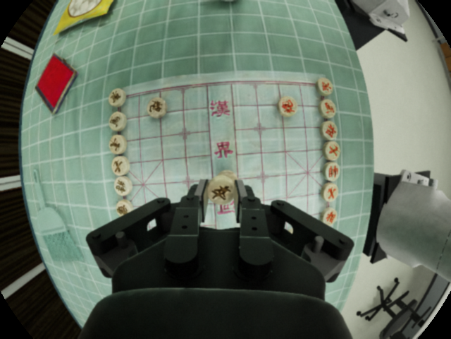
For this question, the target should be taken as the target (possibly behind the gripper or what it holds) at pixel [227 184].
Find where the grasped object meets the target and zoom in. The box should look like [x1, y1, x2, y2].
[170, 130, 270, 230]
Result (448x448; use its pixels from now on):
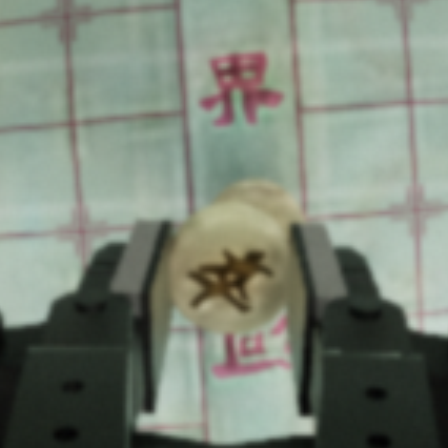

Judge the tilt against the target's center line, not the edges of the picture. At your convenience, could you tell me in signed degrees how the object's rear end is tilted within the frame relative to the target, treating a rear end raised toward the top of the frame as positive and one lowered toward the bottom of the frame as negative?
-12°

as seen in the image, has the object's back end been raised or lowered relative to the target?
it's been lowered.

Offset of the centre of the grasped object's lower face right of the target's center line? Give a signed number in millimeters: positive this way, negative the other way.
-6

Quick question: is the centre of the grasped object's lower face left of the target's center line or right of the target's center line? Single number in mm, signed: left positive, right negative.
+6
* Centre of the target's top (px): [257, 244]
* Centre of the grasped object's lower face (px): [230, 259]
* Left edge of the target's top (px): [202, 244]
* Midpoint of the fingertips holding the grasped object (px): [229, 280]
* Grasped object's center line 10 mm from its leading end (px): [229, 279]
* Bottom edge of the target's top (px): [256, 298]

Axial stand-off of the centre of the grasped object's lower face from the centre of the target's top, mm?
Hard to tell when looking along the axis: roughly 4 to 23 mm. A side view would help.
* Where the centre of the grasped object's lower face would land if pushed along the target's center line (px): [231, 242]
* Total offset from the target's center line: 6 mm
